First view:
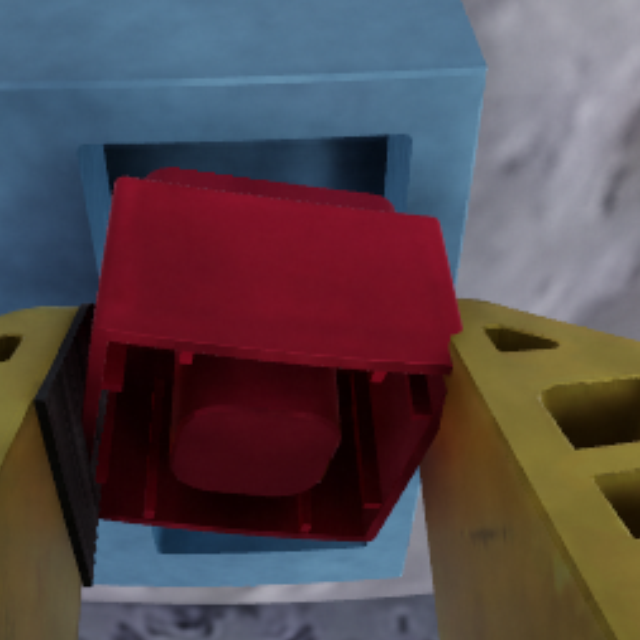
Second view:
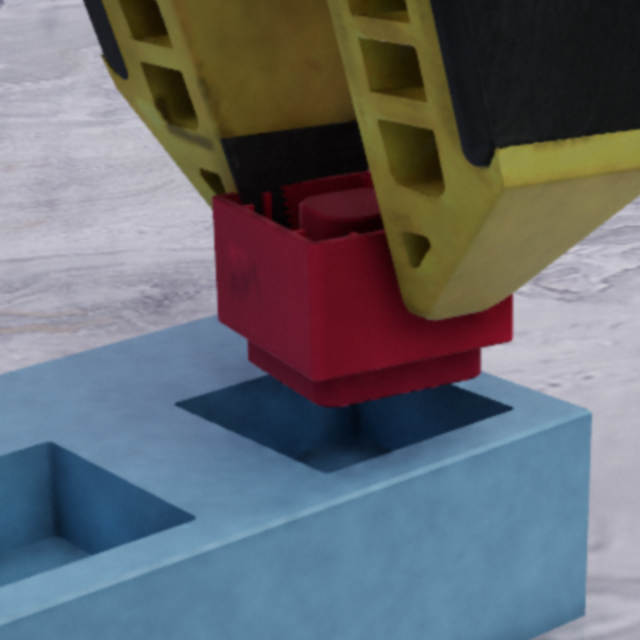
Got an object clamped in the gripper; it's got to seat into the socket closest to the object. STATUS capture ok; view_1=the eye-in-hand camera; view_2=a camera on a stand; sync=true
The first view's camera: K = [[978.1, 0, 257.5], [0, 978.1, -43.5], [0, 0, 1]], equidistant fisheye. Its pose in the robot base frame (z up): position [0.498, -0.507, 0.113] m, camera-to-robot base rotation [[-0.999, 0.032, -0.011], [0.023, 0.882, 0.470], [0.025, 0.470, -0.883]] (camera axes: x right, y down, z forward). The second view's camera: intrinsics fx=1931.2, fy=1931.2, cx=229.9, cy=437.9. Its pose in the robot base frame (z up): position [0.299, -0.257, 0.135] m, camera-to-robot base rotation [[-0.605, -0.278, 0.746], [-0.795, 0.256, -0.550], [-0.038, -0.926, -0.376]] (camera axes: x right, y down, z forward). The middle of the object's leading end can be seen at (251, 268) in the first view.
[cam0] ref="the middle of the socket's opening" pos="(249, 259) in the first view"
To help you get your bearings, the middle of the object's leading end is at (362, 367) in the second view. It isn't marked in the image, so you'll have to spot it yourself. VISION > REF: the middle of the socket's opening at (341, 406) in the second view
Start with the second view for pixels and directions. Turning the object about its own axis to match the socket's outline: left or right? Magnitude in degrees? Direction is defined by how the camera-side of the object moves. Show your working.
Across its leading end, its midline runs from (280, 383) to (441, 350)
Matched to the socket, that would run from (291, 389) to (430, 345)
So it's rolled about 12° left
Answer: Right, 12 degrees

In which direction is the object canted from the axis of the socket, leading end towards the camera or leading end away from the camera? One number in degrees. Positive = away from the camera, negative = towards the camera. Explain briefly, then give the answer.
If it were straight, the object would be seen about 70° from end-on
It's seen about 71° from end-on
Its rear end leans 71 - 70 = 1° away from the camera, so its leading end points towards the camera
Answer: -1

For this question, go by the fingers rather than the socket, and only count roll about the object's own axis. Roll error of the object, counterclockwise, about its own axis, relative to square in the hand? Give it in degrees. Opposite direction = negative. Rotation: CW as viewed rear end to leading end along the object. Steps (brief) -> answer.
Across its leading end, its midline runs from (280, 383) to (441, 350)
Square in the fingers, that would run from (289, 388) to (432, 346)
So it's rolled about 11° clockwise
Answer: -11

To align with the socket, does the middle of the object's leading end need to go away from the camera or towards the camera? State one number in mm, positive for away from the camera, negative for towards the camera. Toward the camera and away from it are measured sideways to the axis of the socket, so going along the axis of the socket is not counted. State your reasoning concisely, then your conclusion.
The second view: leading end at (362, 367), socket at (341, 406)
The first view: leading end at (251, 268), socket at (249, 259)
Let g be the gap along the axis, d the offset away from the second view's camera, and s the offset to the right in the second view
s ≈ 3.1 mm
In the second view it looks 5.6 mm out along the axis: 0.93 g + 0.36 d = 5.6
In the first view it looks 0.3 mm across the axis (right is positive): -0.77 d + 0.64 s = 0.3
Solving: g = 5.2 mm, d = 2.2 mm
Answer: -2.2
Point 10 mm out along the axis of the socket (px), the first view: (250, 324)
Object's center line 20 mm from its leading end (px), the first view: (252, 417)
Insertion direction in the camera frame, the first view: [-0.02, -0.47, 0.88]
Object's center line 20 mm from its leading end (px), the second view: (359, 233)
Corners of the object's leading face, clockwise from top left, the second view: (240, 357), (397, 327), (490, 376), (323, 412)
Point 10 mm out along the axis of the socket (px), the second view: (340, 341)
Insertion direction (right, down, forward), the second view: [0.04, 0.93, 0.38]
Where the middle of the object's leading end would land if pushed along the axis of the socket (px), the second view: (363, 400)
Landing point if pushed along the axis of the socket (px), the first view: (250, 236)
